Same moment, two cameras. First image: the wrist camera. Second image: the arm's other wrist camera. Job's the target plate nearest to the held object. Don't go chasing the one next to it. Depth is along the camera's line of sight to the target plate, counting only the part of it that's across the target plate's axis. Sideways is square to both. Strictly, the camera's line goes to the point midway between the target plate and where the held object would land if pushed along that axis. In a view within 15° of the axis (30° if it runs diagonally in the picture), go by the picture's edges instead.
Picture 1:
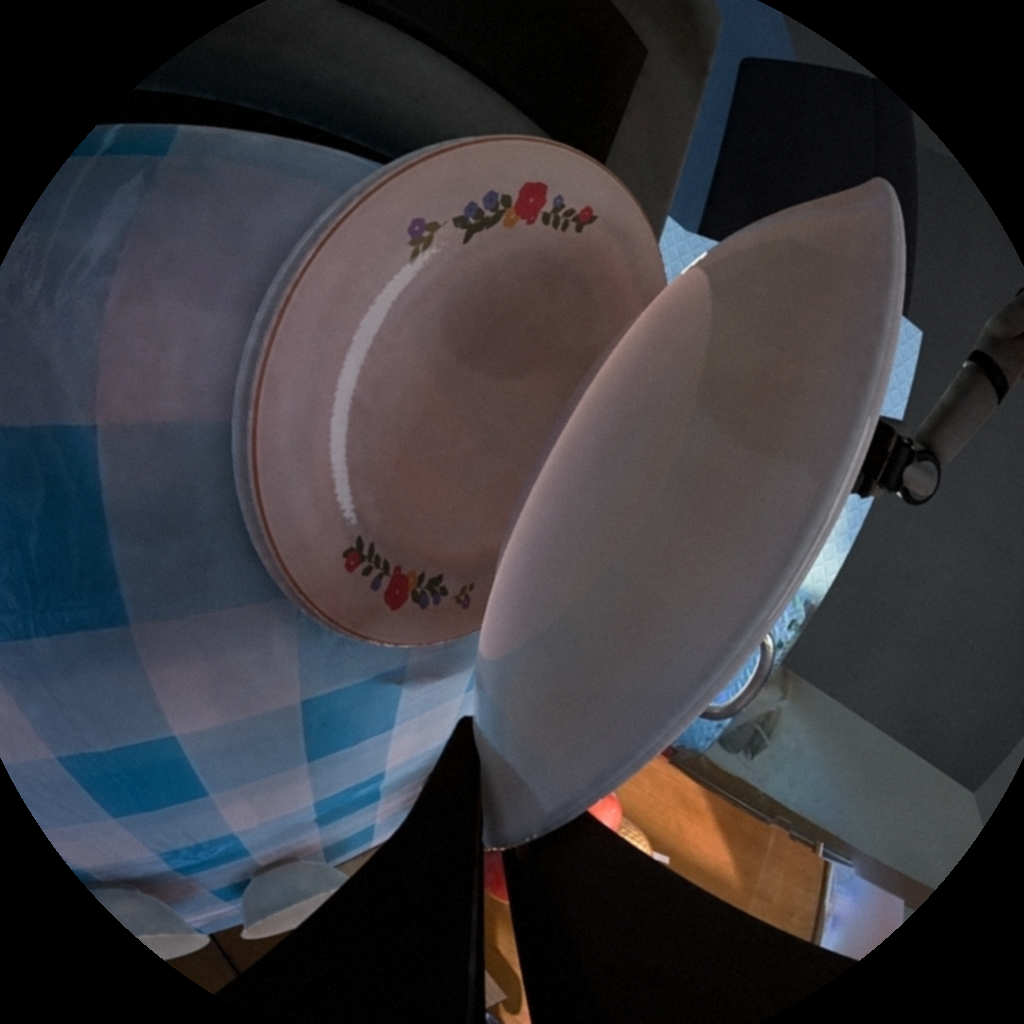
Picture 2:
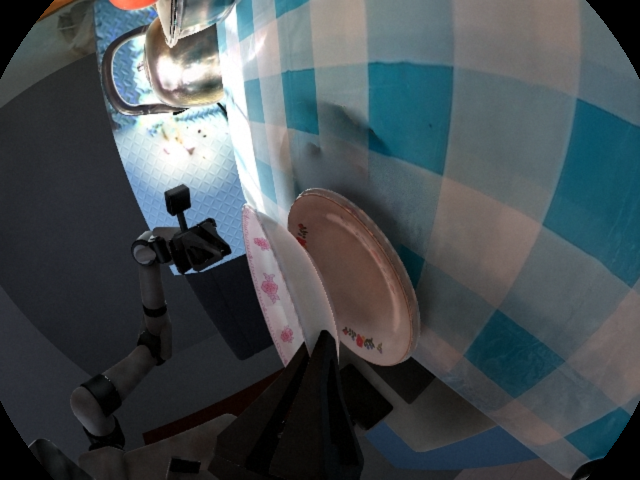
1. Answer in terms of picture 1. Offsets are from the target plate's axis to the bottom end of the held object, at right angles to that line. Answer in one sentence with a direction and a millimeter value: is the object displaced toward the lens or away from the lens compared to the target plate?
It is displaced 1.5 mm away from the lens.
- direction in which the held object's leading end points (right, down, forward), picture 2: [0.89, -0.25, 0.38]

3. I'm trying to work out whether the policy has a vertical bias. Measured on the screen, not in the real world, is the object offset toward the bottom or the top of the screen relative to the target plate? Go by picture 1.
Top

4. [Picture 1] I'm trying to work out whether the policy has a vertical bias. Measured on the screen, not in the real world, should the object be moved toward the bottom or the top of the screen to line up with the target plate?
Bottom
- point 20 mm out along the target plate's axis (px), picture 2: [318, 296]
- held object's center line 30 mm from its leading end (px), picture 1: [705, 525]

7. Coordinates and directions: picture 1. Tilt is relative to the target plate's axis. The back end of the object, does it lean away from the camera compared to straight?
Yes

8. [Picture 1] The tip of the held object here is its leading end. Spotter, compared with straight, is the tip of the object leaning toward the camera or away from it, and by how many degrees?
Toward the camera, 9°
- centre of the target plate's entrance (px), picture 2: [337, 285]
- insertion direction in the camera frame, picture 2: [0.82, -0.39, 0.43]

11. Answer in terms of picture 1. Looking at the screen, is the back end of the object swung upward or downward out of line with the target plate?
downward

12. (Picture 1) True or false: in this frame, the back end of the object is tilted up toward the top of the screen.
False
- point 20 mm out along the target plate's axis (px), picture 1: [588, 459]
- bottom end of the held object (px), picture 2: [309, 300]
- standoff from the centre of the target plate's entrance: 28.1 mm
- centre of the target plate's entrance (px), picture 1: [538, 434]
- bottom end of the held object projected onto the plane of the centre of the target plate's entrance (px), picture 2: [336, 284]
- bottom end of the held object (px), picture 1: [614, 469]
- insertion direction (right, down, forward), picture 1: [-0.70, -0.46, 0.55]
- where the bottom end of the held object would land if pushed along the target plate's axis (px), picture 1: [541, 433]
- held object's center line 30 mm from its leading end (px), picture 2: [276, 311]

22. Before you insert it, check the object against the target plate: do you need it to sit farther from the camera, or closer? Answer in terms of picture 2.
Closer
